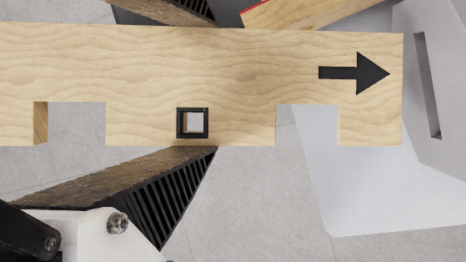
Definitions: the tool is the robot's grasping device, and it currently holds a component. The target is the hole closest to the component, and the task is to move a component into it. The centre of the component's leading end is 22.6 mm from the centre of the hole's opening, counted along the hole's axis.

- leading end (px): (399, 89)
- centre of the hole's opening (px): (427, 85)
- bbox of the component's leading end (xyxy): [395, 33, 403, 146]
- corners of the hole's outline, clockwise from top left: (413, 33), (424, 30), (442, 140), (430, 137)
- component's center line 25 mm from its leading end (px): (361, 89)
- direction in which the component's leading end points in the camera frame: [1.00, 0.01, 0.10]
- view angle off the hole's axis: 63.0°
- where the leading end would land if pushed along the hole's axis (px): (430, 83)
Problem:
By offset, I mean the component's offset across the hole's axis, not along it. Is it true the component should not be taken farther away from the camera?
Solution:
No
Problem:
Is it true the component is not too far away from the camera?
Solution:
Yes
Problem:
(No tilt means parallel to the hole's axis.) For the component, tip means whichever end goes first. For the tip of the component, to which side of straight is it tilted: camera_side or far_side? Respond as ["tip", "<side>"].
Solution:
["tip", "camera_side"]
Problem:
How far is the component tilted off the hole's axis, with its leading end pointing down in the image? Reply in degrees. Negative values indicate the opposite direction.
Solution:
+12.3
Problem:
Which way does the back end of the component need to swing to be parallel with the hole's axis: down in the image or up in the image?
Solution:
down
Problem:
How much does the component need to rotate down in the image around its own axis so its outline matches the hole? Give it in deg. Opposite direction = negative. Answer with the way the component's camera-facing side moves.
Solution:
+1.0
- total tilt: 13.7°
